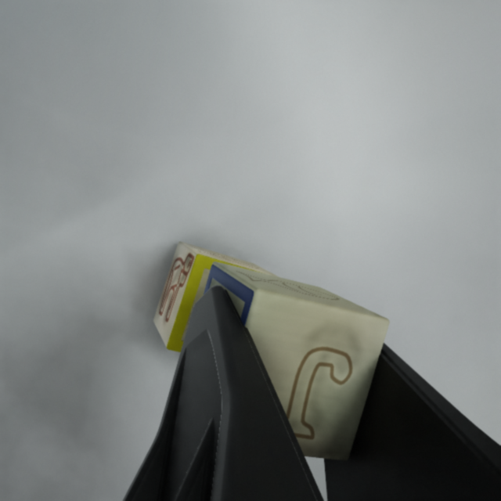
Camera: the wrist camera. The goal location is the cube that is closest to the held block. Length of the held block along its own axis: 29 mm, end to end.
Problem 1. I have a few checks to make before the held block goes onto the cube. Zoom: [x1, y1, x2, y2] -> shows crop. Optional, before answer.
[120, 190, 370, 440]
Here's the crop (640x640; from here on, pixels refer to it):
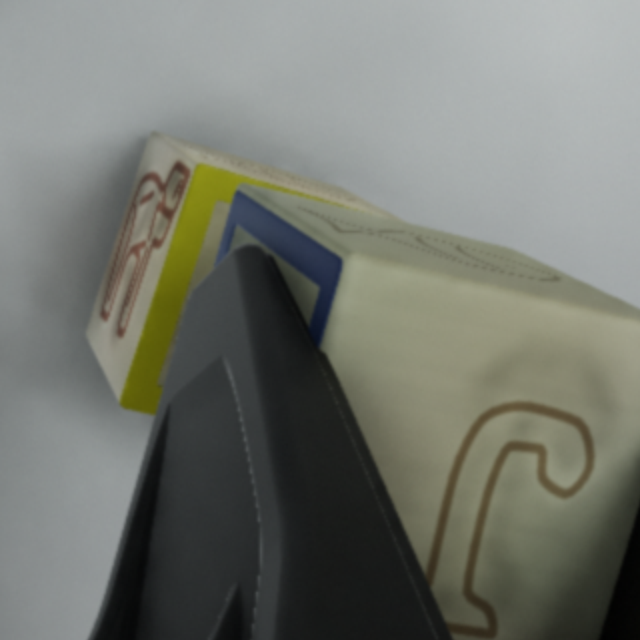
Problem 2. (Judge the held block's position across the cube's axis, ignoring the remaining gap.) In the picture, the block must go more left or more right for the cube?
More right
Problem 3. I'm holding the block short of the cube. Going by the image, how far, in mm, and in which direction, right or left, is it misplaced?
3 mm, left
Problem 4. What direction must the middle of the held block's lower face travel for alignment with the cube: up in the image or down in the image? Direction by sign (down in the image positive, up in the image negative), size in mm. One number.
4
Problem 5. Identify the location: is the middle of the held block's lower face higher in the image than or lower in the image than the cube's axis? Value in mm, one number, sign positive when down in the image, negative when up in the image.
-4
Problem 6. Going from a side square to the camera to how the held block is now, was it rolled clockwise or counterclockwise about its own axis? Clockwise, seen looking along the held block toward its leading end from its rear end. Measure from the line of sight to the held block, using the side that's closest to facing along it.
Counterclockwise
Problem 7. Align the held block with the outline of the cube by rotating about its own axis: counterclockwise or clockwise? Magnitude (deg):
Clockwise, 2.5 degrees
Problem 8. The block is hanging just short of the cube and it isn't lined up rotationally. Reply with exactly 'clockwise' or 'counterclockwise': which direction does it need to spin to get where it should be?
clockwise
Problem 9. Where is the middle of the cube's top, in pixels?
(276, 316)
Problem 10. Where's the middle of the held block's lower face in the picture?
(338, 366)
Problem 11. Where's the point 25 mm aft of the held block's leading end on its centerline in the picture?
(451, 466)
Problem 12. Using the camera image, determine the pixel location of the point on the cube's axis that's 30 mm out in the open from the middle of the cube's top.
(363, 400)
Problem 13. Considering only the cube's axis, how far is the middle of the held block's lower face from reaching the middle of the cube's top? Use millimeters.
32 mm
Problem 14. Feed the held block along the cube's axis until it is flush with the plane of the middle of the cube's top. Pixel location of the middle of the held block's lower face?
(250, 284)
